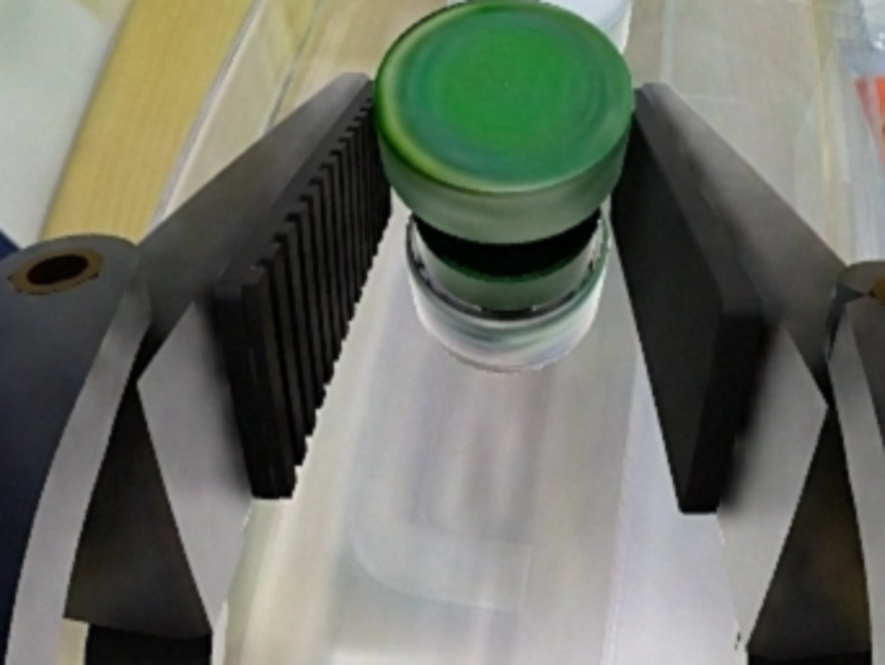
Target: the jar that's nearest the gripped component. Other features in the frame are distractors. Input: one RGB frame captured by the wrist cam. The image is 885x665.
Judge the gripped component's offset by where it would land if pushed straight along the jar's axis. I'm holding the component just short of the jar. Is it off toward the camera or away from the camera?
It's off away from the camera.
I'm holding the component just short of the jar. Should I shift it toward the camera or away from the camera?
I should shift it toward the camera.
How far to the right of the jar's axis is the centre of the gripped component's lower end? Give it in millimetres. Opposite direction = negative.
-0.5
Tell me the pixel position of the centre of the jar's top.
[506, 199]
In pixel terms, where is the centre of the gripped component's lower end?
[503, 138]
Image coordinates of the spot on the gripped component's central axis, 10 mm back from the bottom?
[503, 91]
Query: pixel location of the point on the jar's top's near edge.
[506, 284]
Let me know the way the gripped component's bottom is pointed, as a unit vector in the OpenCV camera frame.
[-0.03, 0.44, 0.90]
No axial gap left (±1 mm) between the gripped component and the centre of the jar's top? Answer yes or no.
No
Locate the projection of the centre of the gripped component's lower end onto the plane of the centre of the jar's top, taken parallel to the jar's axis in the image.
[503, 184]
